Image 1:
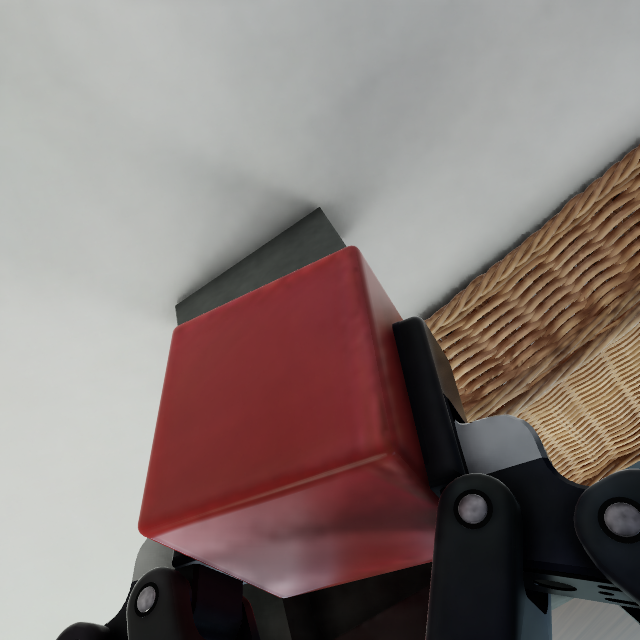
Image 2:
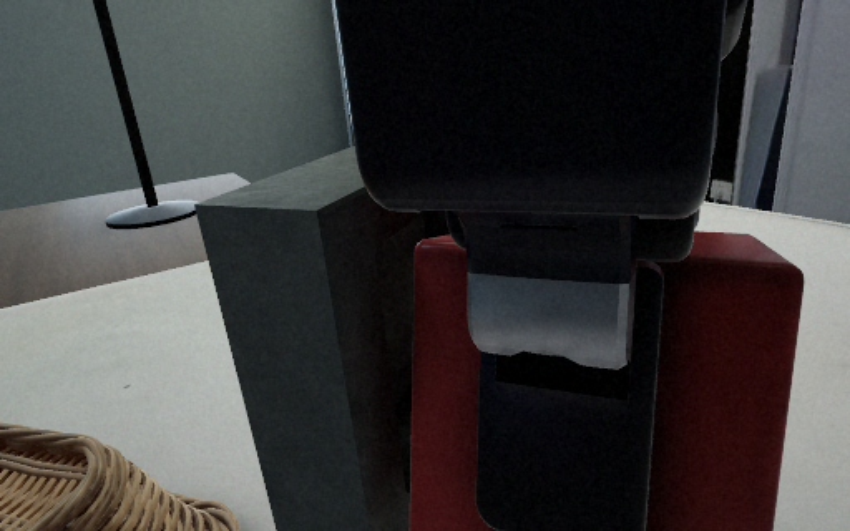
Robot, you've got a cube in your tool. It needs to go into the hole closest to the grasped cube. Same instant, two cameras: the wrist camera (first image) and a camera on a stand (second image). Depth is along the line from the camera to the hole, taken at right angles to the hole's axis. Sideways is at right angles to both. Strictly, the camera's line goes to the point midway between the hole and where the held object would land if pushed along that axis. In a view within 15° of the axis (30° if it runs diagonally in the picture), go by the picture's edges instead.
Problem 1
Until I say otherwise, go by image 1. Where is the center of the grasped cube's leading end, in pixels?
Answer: [362, 473]
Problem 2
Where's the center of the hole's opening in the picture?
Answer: [351, 508]
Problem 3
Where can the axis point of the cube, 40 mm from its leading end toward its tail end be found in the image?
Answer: [280, 395]
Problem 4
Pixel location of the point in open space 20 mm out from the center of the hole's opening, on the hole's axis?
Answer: [314, 479]
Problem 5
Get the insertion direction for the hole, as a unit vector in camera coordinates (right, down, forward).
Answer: [0.47, 0.59, 0.65]
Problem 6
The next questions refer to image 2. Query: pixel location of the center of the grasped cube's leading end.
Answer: [464, 356]
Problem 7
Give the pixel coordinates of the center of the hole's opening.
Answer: [447, 319]
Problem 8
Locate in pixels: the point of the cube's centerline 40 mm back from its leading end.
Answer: [692, 392]
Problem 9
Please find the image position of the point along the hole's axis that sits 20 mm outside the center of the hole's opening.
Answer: [542, 332]
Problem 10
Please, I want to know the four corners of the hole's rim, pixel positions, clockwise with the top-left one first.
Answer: [374, 248], [481, 173], [490, 361], [406, 498]
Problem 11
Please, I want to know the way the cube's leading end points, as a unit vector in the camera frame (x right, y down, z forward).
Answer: [-0.90, -0.08, 0.42]
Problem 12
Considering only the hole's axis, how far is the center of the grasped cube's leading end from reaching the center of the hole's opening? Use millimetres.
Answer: 7 mm
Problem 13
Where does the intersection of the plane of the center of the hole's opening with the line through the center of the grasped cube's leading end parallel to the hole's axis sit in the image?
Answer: [433, 350]
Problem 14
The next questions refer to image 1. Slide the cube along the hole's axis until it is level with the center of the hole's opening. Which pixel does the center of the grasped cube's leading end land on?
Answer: [373, 483]
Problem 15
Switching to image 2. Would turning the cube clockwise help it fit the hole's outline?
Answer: No.
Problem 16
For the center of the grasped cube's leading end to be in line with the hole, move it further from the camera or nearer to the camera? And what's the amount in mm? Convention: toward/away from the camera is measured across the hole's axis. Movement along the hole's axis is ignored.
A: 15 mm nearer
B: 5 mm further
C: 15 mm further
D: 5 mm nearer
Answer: B
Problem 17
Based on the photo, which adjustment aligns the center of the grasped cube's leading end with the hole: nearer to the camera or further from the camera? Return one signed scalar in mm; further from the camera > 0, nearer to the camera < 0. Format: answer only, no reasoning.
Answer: 5
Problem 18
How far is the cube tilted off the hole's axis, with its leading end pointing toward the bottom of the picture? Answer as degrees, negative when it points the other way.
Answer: 0
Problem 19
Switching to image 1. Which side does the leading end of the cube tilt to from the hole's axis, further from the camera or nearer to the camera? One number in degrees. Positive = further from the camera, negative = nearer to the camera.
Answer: 0
